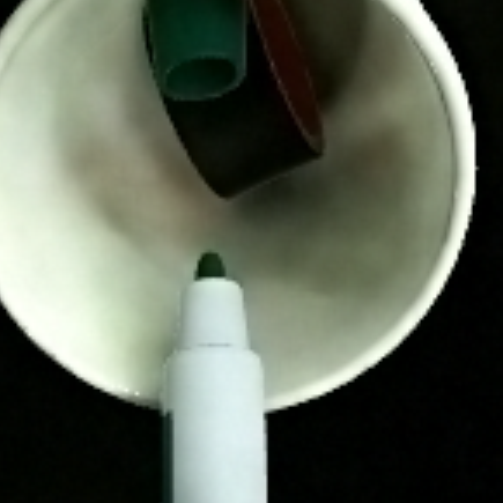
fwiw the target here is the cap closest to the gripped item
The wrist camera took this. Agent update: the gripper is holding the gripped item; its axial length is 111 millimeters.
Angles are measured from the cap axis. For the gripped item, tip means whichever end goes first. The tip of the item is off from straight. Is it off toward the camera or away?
away
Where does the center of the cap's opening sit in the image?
(201, 78)
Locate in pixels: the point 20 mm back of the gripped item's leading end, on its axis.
(211, 358)
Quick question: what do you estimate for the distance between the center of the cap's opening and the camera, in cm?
21.0 cm
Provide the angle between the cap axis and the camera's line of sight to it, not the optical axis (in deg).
59
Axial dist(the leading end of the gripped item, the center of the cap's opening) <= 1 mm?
No
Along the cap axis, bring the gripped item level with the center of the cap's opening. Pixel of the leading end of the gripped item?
(204, 75)
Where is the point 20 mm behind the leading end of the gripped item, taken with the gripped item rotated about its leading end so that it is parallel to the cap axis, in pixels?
(213, 361)
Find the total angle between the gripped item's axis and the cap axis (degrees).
5
